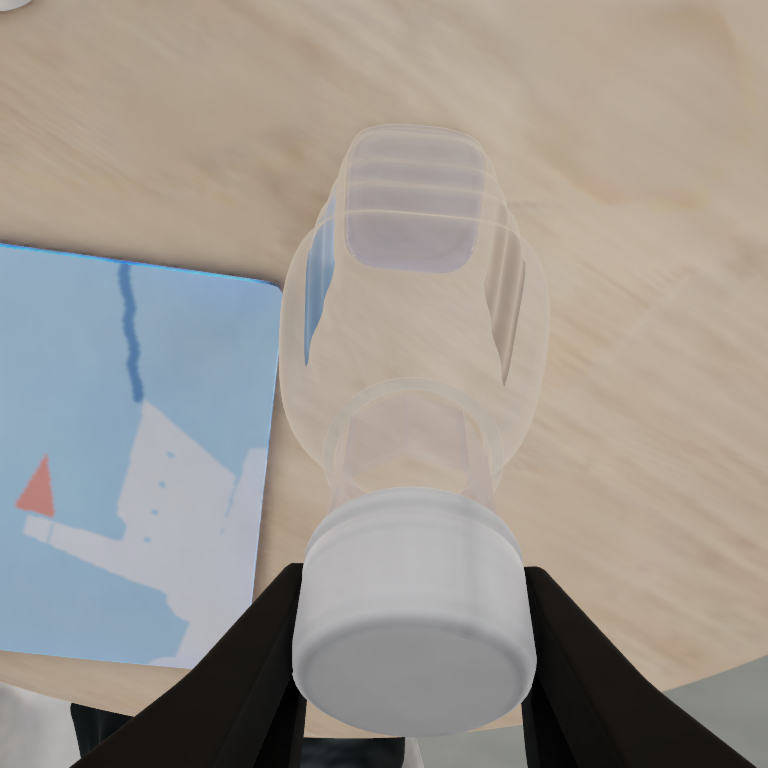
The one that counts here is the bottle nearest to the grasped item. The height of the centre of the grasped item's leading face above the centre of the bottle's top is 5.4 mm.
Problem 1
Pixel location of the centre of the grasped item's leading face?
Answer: (413, 551)

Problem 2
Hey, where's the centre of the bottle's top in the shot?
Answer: (410, 518)

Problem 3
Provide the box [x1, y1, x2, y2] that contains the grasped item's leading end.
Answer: [311, 480, 516, 610]

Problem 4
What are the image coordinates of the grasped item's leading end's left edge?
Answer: (311, 549)

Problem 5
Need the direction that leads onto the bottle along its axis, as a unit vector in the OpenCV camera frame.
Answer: [0.03, -0.47, 0.88]

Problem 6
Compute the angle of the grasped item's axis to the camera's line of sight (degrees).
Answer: 52

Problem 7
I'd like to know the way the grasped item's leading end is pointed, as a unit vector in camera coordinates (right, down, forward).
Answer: [0.04, -0.63, 0.78]

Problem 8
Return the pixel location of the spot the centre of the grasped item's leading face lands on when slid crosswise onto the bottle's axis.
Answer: (410, 541)

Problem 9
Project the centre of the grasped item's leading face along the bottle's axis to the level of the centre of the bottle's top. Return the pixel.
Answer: (413, 528)

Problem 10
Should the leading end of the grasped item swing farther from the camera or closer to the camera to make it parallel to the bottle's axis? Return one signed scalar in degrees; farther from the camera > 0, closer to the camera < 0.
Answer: 11

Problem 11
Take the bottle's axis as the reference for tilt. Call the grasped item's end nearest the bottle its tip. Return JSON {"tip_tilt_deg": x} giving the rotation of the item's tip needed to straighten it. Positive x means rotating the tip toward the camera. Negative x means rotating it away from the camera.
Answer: {"tip_tilt_deg": -11}

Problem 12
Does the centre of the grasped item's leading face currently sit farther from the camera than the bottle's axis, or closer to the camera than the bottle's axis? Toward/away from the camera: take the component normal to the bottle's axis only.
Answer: farther
